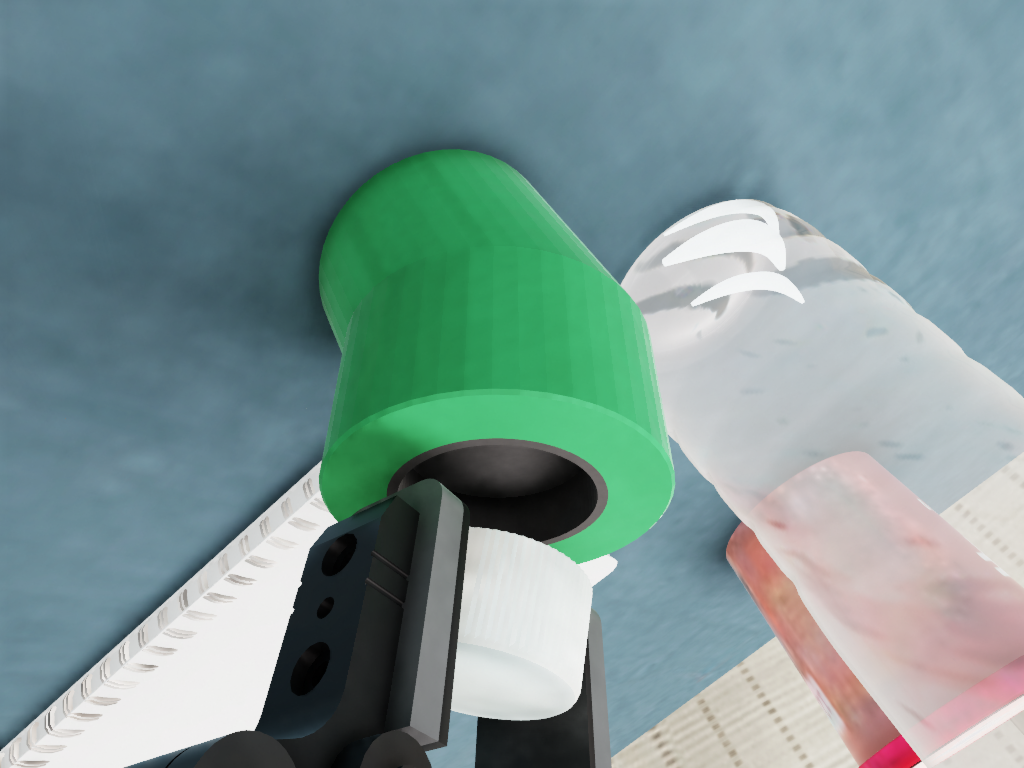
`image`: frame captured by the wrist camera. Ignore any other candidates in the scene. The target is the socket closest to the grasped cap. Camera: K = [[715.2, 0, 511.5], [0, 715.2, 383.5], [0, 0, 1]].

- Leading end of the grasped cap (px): (494, 577)
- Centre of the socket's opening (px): (497, 501)
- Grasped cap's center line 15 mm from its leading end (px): (476, 666)
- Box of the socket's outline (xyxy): [397, 445, 597, 546]
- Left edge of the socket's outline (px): (397, 500)
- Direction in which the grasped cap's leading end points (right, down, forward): [0.17, -0.74, 0.65]
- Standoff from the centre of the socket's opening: 12.5 mm
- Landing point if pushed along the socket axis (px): (495, 511)
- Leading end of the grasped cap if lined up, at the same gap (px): (497, 568)
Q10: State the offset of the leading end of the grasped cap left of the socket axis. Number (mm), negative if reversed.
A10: 0.5
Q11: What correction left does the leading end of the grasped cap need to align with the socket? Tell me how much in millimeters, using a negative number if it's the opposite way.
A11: -0.5
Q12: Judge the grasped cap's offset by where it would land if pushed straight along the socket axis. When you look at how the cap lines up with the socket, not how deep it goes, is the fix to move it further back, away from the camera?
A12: No
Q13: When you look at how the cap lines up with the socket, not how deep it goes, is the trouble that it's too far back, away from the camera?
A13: Yes
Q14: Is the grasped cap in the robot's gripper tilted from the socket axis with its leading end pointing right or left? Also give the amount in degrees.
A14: Right, 10°
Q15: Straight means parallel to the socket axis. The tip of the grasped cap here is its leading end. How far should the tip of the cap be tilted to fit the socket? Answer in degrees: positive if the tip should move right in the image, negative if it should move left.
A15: -10°
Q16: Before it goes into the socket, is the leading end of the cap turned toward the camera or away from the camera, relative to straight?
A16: away
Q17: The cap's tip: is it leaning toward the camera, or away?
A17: away
